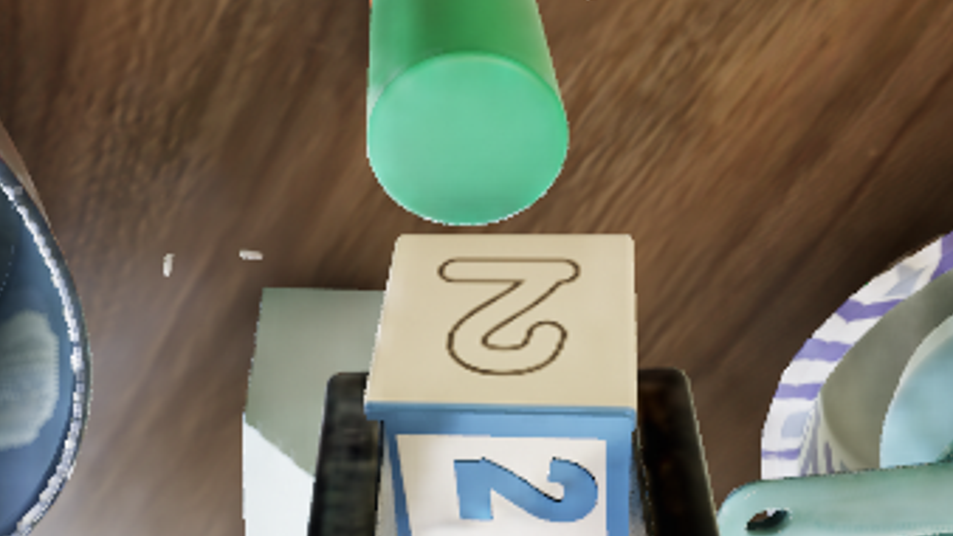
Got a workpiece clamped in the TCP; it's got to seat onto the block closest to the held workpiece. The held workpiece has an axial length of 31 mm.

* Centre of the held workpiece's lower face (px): (518,318)
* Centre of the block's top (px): (467,145)
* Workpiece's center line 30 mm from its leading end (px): (505,493)
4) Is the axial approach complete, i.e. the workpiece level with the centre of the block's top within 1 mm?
No
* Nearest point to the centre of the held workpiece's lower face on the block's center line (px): (475,218)
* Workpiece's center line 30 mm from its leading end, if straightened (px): (541,473)
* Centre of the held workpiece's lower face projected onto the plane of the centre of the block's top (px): (507,239)
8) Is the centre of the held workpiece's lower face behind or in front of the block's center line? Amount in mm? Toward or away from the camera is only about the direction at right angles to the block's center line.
Behind, 16.8 mm
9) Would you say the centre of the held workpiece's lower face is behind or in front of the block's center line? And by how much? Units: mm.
Behind, 16.8 mm
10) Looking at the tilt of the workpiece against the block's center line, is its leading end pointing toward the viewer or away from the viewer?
Toward
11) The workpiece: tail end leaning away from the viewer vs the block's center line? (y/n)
Yes
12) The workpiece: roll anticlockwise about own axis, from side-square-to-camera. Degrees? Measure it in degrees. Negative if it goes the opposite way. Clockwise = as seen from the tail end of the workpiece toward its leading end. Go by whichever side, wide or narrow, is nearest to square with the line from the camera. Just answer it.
+6.1
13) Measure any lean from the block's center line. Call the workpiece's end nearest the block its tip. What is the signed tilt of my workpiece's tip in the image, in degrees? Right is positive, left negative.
8.6°
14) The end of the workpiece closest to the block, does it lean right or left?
It leans right.
